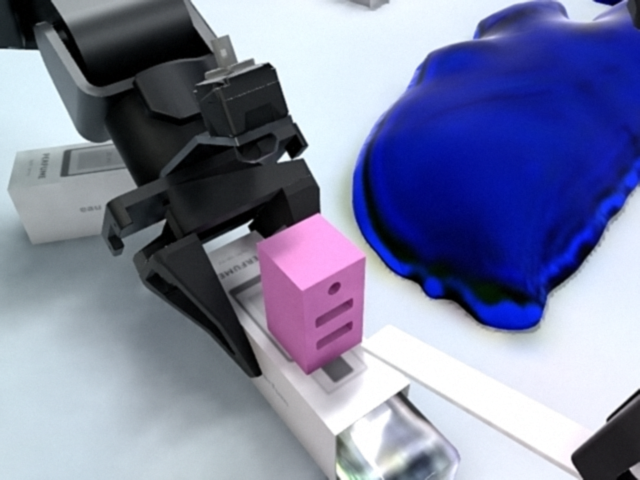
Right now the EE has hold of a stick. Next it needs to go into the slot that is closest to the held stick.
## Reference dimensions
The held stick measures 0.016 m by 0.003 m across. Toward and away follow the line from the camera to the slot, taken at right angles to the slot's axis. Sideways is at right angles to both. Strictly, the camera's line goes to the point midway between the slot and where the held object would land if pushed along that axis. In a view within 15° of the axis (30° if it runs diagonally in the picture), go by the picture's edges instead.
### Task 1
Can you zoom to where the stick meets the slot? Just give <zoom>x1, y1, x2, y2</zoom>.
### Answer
<zoom>240, 260, 460, 480</zoom>
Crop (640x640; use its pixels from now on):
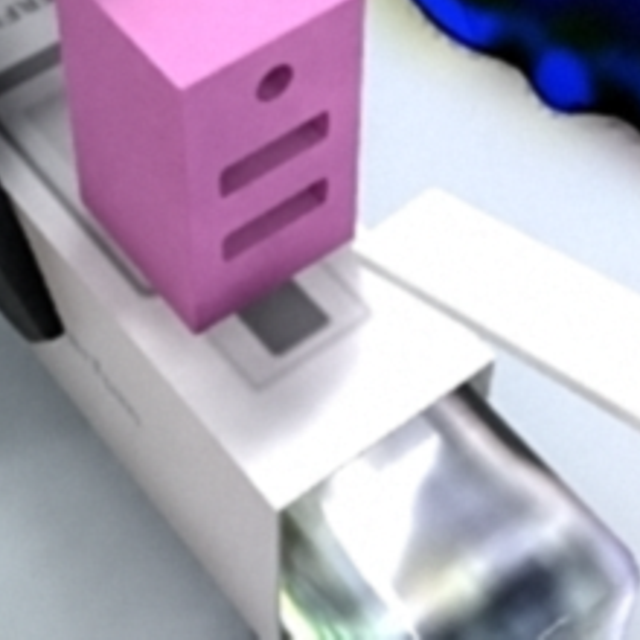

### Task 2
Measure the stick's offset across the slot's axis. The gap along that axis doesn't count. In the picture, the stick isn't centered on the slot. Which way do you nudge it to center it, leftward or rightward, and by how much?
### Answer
Leftward, 5 mm

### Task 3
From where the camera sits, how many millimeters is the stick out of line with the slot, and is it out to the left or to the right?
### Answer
5 mm, to the right

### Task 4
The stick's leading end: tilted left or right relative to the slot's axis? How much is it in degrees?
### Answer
Left, 12 degrees

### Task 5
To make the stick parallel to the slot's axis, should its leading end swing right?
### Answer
Yes

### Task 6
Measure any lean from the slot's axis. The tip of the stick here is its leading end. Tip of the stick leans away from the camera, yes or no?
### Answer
Yes

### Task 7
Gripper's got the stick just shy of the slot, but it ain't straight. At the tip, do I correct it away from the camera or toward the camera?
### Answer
Toward

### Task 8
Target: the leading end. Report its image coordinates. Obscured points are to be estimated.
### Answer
[393, 223]

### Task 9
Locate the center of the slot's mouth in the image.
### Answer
[275, 153]

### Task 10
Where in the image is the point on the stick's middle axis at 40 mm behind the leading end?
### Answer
[622, 351]

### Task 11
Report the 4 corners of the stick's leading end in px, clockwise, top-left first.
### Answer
[348, 245], [433, 185], [437, 202], [352, 263]

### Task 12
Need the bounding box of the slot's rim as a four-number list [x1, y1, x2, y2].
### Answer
[218, 107, 329, 200]

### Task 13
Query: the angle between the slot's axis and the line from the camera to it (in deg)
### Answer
59 degrees

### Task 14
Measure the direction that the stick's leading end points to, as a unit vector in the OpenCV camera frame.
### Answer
[-0.61, -0.26, 0.75]

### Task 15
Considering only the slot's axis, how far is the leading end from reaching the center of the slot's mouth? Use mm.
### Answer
20 mm

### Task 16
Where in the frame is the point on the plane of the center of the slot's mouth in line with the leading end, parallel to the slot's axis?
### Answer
[303, 134]

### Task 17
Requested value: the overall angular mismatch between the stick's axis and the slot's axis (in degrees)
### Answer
18 degrees
